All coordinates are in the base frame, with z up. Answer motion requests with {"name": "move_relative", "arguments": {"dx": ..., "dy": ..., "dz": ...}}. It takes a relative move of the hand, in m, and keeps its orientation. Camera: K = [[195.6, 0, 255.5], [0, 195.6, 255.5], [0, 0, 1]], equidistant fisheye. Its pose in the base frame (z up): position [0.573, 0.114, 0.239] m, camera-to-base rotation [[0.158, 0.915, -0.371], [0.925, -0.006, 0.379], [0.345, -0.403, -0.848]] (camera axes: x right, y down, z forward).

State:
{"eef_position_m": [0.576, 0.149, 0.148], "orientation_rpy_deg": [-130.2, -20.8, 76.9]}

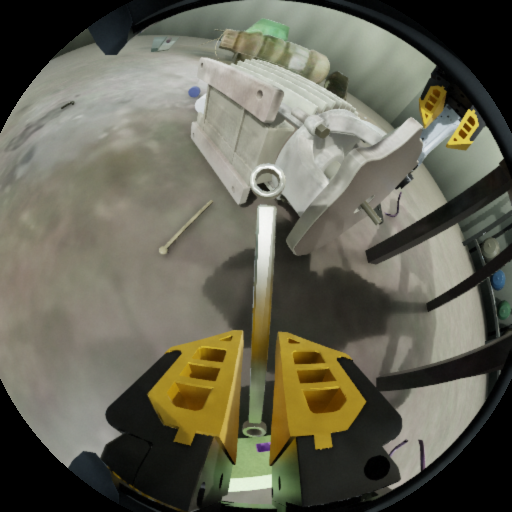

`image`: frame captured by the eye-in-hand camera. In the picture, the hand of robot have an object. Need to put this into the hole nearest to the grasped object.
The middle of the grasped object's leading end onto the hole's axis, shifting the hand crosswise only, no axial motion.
{"name": "move_relative", "arguments": {"dx": 0.005, "dy": 0.008, "dz": 0.008}}
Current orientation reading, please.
[-130.2, -20.8, 76.9]
